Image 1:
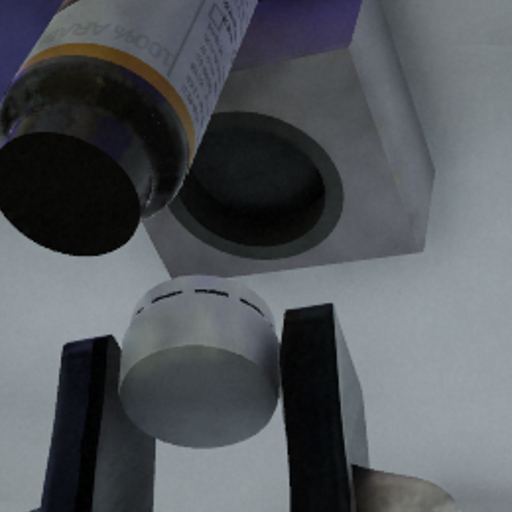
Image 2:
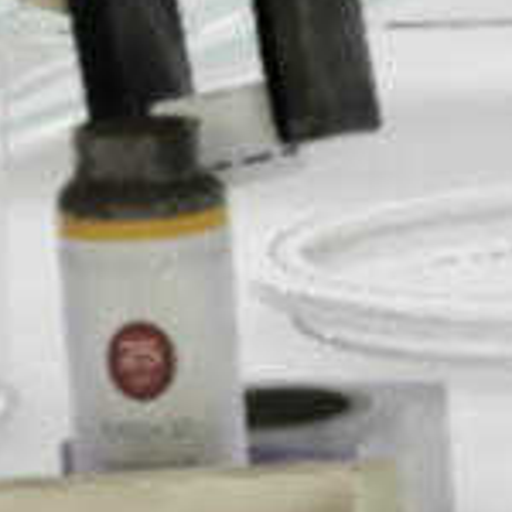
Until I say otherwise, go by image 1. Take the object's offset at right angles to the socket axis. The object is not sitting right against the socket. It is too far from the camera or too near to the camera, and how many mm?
Too near to the camera, by 2.6 mm.
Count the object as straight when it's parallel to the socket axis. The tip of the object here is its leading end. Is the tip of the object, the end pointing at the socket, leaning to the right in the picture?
No
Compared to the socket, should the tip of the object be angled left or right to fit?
Right.
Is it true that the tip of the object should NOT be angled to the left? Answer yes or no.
yes
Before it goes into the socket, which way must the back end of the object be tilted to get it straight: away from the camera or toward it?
The back end must be tilted 3° away from the camera.
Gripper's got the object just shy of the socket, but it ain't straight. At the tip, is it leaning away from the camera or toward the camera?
Away
